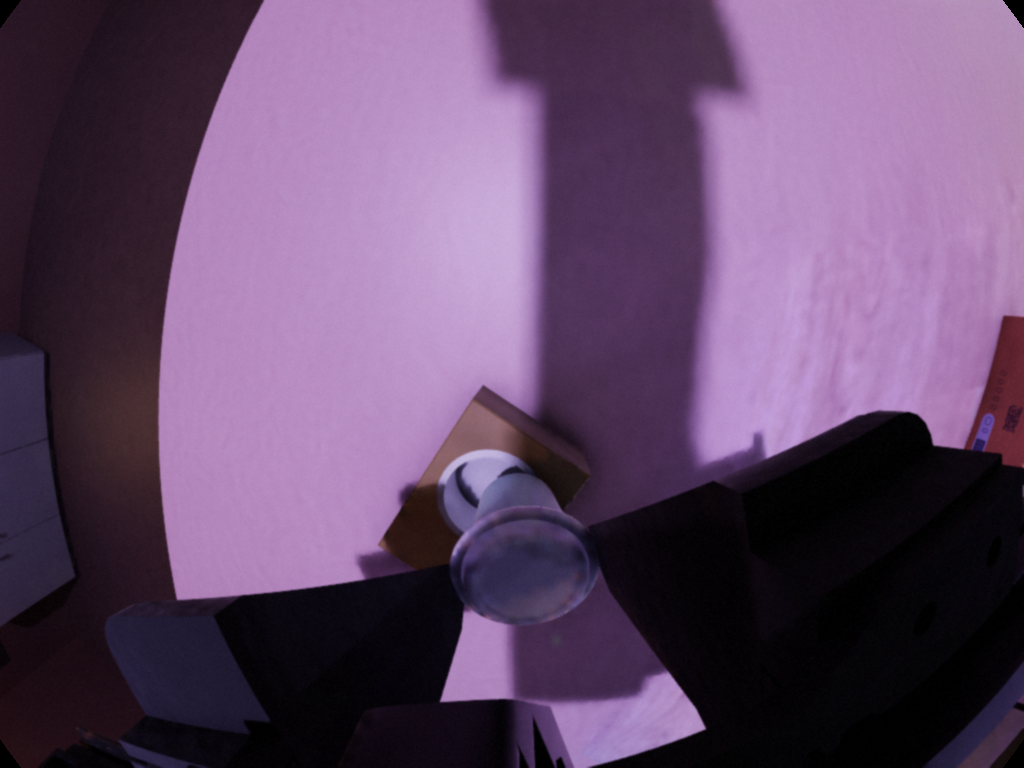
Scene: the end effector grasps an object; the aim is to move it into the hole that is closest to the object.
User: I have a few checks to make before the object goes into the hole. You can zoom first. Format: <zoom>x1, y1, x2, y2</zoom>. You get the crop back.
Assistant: <zoom>390, 400, 620, 630</zoom>
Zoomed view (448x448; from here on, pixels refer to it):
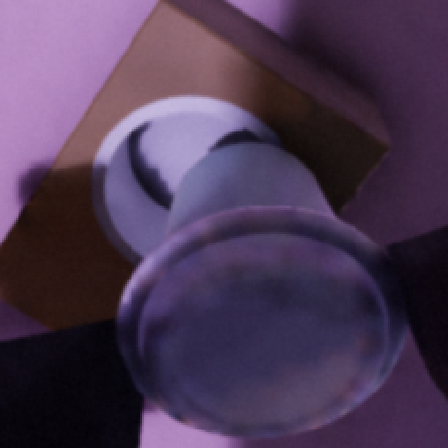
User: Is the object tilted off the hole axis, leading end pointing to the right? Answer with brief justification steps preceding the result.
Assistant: Leading end at [246, 204]
30 mm back along its center line: [260, 306]
If it were straight, that would be at [236, 295]
The difference has a component of 25.6 px to the right
At about 7.32 px/mm, that's 25.6 / 7.32 = 3.5 mm
Its rear end leans asin(3.5 / 30) = 7° that way, so its leading end points to the left
Answer: No
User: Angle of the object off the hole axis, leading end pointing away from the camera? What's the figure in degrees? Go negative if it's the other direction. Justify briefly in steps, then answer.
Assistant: Leading end at [246, 204]
30 mm back along its center line: [260, 306]
If it were straight, that would be at [236, 295]
The difference has a component of 7.7 px further from the camera
At about 6.09 px/mm, that's 7.7 / 6.09 = 1.3 mm
Its rear end leans asin(1.3 / 30) = 2° that way, so its leading end points nearer to the camera
Answer: -2
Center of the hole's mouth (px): [194, 196]
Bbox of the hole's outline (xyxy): [104, 111, 285, 274]
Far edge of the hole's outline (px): [180, 272]
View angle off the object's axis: 29°
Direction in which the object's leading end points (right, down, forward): [-0.05, -0.22, 0.98]
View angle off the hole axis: 25°
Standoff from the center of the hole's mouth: 1.5 mm
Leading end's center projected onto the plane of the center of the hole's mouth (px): [247, 200]
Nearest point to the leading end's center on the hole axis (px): [193, 199]
